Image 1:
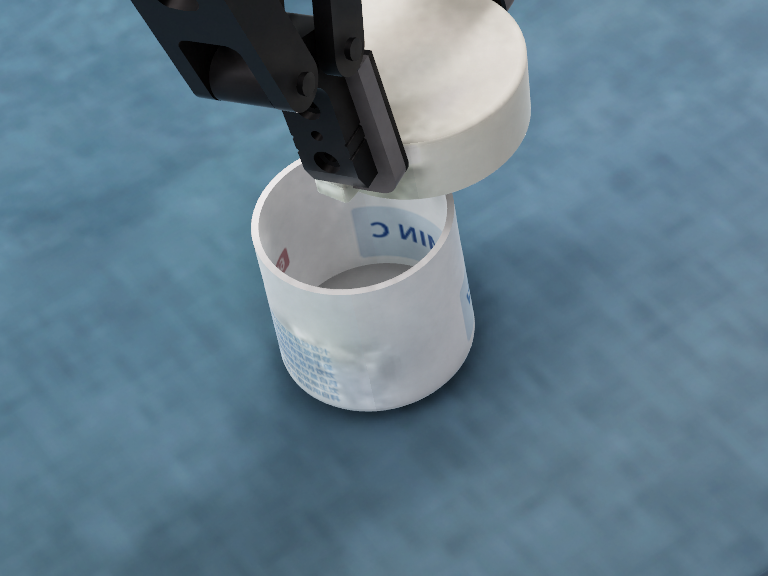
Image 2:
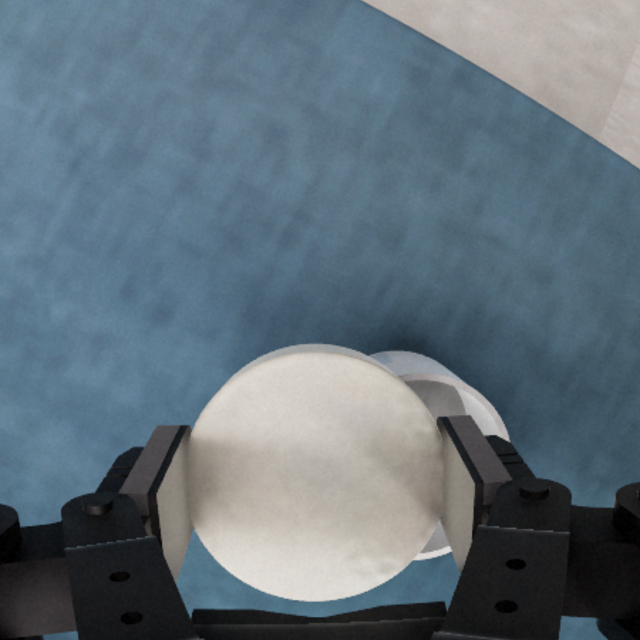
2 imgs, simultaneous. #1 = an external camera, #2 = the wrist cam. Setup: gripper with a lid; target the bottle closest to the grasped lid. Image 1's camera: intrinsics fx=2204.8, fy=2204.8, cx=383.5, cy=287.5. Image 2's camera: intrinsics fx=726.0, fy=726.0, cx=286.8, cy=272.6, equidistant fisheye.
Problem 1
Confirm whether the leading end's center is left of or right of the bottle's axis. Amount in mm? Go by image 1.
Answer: right, 20 mm
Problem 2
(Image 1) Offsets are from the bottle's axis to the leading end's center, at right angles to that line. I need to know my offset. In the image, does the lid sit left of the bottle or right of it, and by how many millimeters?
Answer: Right of it, 20 mm
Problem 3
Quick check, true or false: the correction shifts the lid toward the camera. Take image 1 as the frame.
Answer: True
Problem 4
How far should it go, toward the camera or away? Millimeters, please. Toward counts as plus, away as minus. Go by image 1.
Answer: +17 mm
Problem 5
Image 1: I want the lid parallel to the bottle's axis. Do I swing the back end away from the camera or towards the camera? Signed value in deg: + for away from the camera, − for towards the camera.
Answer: -1
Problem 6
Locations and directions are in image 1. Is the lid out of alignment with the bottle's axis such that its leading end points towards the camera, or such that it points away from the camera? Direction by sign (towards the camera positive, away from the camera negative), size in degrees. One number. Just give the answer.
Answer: 1
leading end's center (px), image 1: (419, 119)
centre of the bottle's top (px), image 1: (352, 216)
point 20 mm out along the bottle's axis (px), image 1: (339, 158)
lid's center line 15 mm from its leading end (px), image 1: (411, 73)
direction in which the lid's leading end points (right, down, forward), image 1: [0.14, 0.66, 0.74]
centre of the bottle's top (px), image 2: (417, 470)
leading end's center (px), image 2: (314, 458)
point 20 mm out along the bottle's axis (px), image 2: (432, 494)
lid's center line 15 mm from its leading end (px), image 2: (315, 478)
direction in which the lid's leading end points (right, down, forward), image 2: [0.03, -0.03, 1.00]
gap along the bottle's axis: 10 mm
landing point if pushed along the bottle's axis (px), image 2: (313, 447)
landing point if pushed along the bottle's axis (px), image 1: (424, 149)
